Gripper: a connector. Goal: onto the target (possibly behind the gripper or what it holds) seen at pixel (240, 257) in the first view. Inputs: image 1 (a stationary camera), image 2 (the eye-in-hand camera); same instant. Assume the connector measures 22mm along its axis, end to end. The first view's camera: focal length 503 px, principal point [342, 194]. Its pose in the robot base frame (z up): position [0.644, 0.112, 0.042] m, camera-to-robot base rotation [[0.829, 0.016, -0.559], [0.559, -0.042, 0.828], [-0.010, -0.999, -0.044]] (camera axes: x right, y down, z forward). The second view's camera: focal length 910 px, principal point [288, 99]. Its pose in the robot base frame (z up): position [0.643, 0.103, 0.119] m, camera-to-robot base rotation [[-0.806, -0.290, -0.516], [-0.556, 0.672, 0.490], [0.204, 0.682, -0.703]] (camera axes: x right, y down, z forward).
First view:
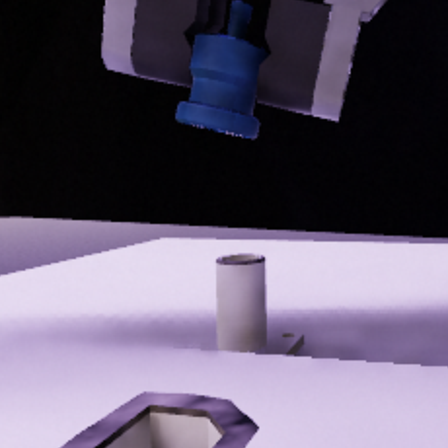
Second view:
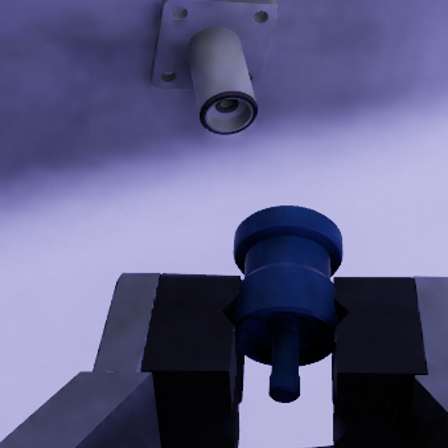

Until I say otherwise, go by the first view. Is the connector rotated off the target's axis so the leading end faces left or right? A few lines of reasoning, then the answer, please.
Leading end at [216, 130]
20 mm back along its center line: [240, 14]
If it were straight, that would be at [214, 11]
The difference has a component of 26.5 px right
At about 6.09 px/mm, that's 26.5 / 6.09 = 4.4 mm
Its tail end leans asin(4.4 / 20) = 13° that way, so its leading end points left
Answer: left
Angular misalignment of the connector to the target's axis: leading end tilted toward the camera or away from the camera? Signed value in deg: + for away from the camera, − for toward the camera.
3
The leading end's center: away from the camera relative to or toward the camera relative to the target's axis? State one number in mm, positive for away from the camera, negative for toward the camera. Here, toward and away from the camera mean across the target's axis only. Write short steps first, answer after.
The first view: leading end at [216, 130], target at [240, 257]
The second view: leading end at [288, 238], target at [229, 115]
Let g be the gap along the axis, d the offset away from the first view's camera, and s the offset to the right in the first view
s ≈ -3.6 mm
In the first view it looks 21.7 mm out along the axis: 0.99 g + 0.16 d = 21.7
In the second view it looks 16.9 mm out along the axis: 0.71 g + 0.7 d + 0.07 s = 16.9
Solving: g = 21.5 mm, d = 2.7 mm
Answer: 2.7
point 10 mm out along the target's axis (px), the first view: [239, 198]
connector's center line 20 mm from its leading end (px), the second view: [284, 381]
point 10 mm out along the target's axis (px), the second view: [241, 167]
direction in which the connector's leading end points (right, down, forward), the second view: [0.02, -0.69, 0.72]
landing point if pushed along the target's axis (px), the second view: [257, 120]
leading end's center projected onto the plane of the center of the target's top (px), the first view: [219, 255]
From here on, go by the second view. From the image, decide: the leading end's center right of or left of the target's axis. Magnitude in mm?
right, 3.8 mm
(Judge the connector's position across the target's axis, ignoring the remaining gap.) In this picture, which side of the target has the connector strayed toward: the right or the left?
It has strayed toward the right.
